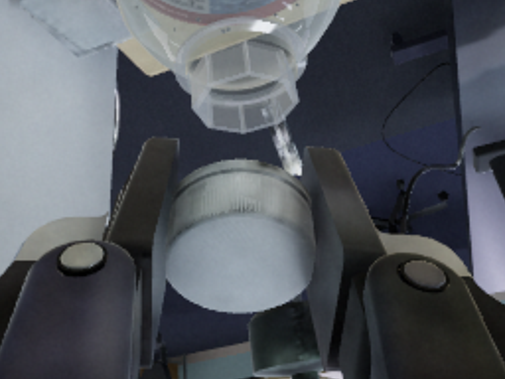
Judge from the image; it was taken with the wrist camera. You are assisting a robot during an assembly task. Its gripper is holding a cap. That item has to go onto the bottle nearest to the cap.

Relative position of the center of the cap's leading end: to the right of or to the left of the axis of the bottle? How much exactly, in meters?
0.0039 m left
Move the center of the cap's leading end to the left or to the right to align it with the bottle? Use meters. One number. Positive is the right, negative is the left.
0.0039
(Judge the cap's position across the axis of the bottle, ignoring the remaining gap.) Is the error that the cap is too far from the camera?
Yes
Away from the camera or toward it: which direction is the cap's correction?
Toward the camera.
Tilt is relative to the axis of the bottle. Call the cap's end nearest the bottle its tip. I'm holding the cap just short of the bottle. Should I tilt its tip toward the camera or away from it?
Toward the camera.
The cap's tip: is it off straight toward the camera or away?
Away, by 22°.
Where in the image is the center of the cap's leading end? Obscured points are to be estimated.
(240, 215)
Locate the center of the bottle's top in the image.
(246, 104)
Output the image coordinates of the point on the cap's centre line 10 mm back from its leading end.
(240, 257)
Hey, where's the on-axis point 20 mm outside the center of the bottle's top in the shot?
(257, 188)
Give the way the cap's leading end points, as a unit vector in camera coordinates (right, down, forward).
[-0.02, -0.53, 0.85]
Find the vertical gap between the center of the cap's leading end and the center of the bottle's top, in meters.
0.0239
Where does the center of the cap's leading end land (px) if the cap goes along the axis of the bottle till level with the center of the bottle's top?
(229, 114)
